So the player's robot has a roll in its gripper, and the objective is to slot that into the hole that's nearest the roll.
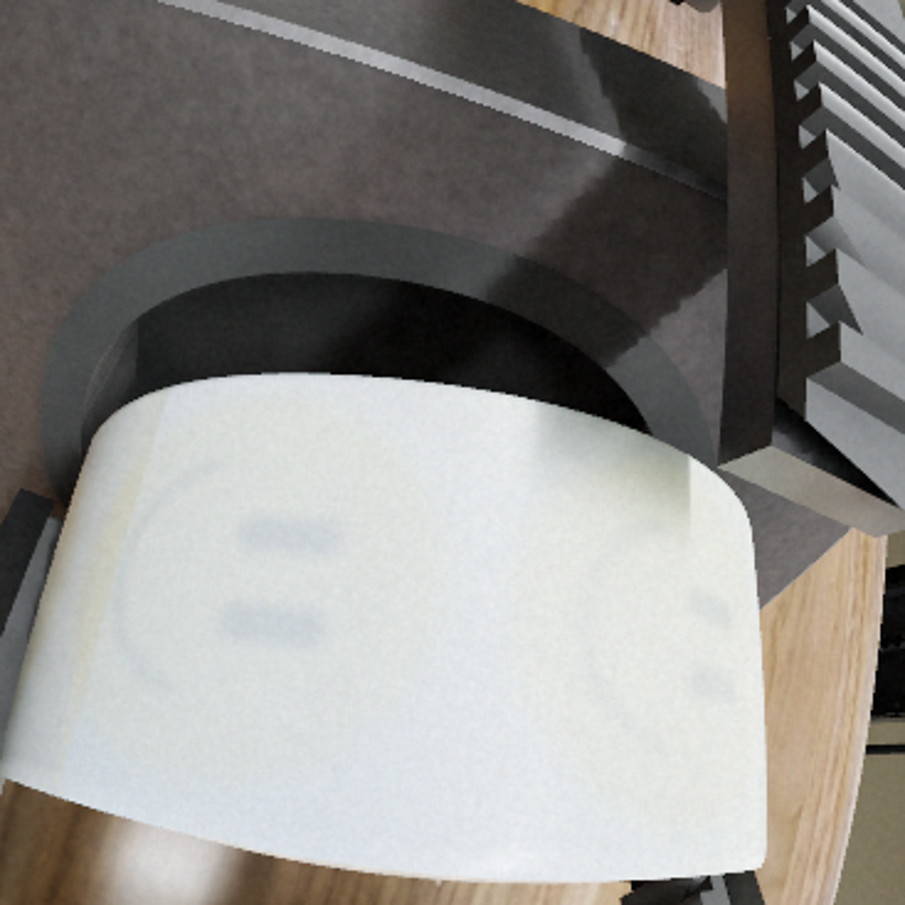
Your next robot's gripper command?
Tilt the roll's back end 14.5° towards the camera, pivoting on its leading end. Move the roll 5.7 mm left and 5.6 mm away from the camera. Then push it straight in.
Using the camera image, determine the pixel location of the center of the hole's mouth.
(356, 521)
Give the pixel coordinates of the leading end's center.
(406, 554)
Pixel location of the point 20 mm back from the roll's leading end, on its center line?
(377, 751)
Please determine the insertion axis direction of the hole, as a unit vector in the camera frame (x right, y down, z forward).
[0.11, -0.59, 0.80]
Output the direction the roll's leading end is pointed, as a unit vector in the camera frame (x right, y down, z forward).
[0.13, -0.77, 0.62]
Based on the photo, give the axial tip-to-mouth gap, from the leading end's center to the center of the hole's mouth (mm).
7.2
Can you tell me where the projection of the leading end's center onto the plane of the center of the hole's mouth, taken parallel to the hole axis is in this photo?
(413, 499)
